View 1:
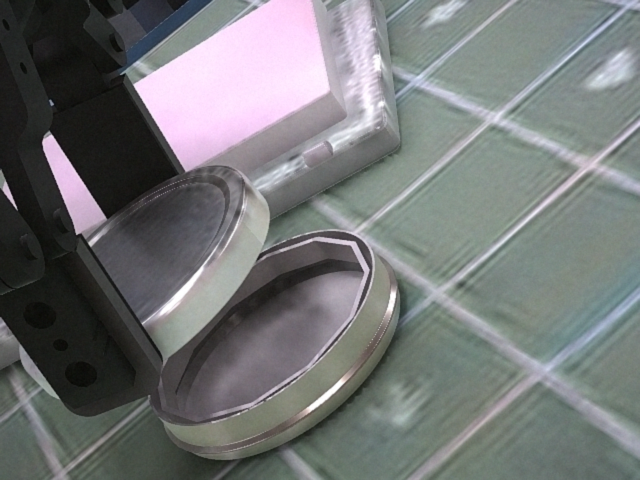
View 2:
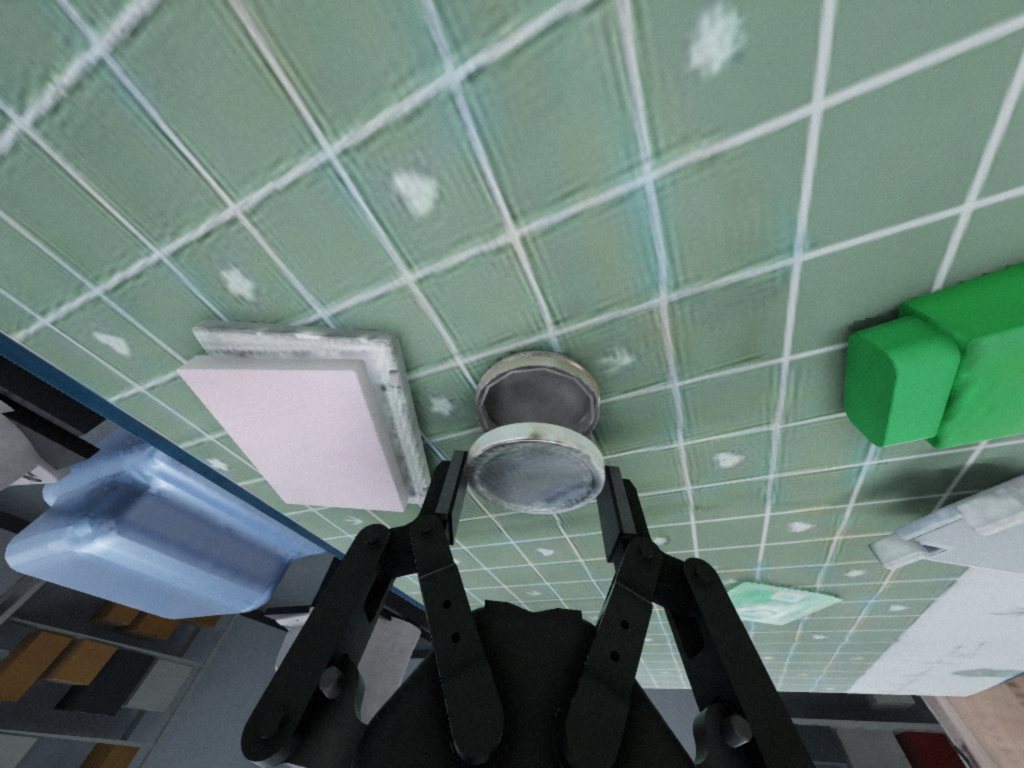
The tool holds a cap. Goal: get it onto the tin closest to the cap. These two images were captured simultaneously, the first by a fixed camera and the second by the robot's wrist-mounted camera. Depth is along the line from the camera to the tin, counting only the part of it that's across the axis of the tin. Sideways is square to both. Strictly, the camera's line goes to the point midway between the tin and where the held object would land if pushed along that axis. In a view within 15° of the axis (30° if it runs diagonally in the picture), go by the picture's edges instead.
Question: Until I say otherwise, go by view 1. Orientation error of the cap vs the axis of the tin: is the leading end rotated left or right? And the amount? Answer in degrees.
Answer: 3 degrees right

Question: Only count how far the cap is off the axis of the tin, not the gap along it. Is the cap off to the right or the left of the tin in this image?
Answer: The left

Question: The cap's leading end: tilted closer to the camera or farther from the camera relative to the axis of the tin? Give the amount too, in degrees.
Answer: 1 degree closer
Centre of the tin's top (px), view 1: [258, 323]
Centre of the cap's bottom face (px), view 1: [153, 290]
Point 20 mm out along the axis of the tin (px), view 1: [210, 262]
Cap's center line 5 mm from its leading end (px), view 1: [140, 276]
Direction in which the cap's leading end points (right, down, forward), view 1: [0.57, 0.69, 0.43]
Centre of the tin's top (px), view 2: [536, 414]
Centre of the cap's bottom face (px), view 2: [534, 466]
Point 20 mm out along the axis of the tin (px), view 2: [535, 444]
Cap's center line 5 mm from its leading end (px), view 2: [534, 475]
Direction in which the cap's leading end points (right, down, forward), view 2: [0.08, -0.68, 0.73]
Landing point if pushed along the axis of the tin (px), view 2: [535, 434]
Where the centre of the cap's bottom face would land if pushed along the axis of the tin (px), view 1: [205, 353]

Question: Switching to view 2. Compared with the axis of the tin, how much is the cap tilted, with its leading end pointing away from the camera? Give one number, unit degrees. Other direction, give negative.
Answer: -3

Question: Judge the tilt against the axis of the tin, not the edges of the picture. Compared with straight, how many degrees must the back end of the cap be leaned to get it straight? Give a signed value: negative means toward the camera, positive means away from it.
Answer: -3°
